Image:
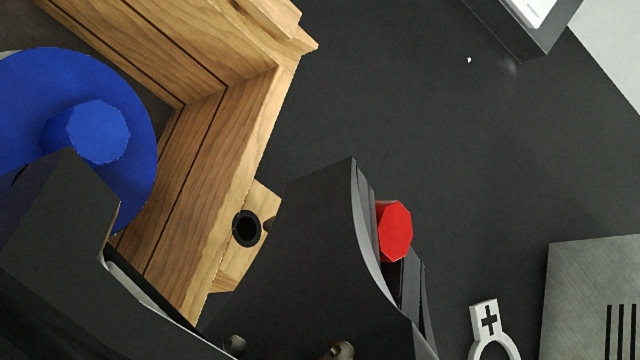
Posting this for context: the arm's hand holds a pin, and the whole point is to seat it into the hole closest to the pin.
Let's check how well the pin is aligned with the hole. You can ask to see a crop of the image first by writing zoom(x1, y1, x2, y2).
zoom(210, 190, 310, 290)
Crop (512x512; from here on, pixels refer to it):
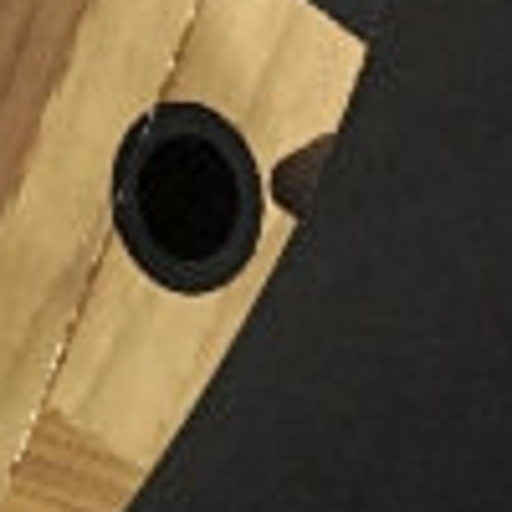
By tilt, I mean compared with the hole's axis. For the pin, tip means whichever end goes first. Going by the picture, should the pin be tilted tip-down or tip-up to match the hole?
tip-down
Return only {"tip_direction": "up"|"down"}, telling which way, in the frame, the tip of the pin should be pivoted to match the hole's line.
{"tip_direction": "down"}
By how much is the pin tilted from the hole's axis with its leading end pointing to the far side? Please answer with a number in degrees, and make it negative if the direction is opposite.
-2
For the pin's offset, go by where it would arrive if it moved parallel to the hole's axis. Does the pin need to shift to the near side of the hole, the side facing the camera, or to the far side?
near
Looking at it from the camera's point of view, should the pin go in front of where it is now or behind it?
front
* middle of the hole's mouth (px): [188, 197]
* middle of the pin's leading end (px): [284, 183]
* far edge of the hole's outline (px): [238, 188]
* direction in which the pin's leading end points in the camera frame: [-0.75, 0.01, 0.67]
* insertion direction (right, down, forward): [-0.70, 0.16, 0.70]
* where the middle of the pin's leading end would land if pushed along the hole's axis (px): [245, 190]
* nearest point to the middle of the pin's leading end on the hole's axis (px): [227, 190]
